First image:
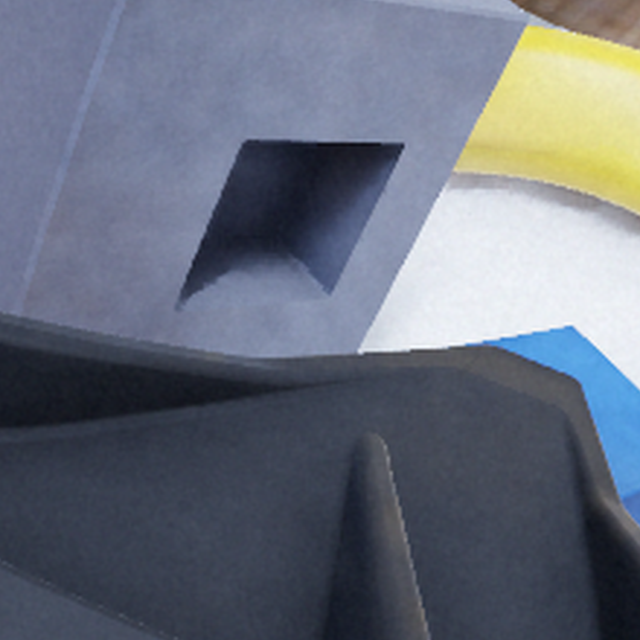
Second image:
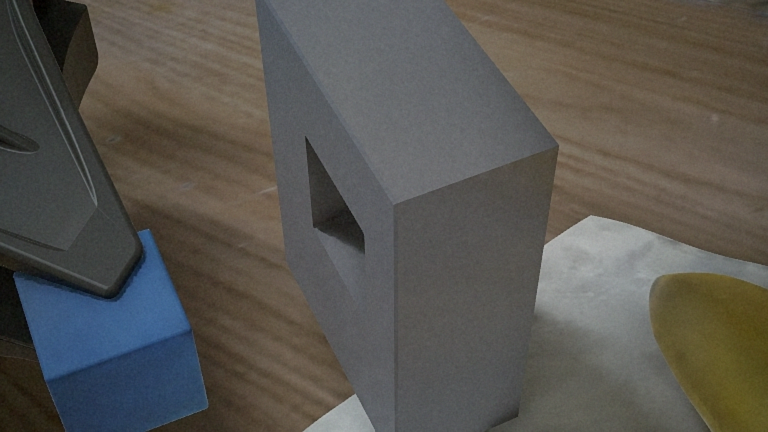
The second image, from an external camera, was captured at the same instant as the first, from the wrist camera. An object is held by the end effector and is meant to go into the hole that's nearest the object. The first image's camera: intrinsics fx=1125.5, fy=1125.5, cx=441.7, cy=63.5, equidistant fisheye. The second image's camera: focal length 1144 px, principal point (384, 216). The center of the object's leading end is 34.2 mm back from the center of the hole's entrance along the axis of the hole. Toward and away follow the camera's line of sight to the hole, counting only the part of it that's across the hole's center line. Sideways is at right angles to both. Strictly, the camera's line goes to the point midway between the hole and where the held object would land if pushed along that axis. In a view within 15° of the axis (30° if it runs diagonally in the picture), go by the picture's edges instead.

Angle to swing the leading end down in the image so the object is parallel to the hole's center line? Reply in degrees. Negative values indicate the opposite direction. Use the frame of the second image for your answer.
-0.9

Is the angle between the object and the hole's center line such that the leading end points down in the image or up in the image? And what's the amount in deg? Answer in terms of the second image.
down, 0.9 degrees

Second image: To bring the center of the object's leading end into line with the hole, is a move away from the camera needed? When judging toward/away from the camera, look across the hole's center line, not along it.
yes

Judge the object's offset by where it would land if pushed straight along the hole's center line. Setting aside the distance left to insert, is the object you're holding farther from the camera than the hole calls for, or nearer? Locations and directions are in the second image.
Nearer

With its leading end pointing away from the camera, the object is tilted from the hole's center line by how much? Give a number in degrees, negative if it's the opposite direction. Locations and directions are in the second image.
0.1

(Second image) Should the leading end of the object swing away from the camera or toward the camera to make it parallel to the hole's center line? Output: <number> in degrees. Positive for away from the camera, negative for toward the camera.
-0.1

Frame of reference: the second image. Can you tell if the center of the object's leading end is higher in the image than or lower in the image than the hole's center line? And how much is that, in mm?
lower, 6 mm

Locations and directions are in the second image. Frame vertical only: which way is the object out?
Toward the bottom
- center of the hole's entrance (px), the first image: (290, 227)
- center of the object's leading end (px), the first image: (461, 412)
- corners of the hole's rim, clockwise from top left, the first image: (243, 139), (406, 143), (329, 298), (171, 312)
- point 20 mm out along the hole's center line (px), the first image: (374, 324)
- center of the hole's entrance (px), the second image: (336, 230)
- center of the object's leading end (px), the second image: (180, 318)
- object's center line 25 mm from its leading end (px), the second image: (47, 364)
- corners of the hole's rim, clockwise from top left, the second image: (304, 134), (364, 234), (367, 324), (313, 227)
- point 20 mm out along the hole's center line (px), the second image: (240, 264)
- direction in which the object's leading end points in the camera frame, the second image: [0.91, -0.31, 0.27]
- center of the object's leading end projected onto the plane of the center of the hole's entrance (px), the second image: (347, 257)
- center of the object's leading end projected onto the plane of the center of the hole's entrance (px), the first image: (310, 242)
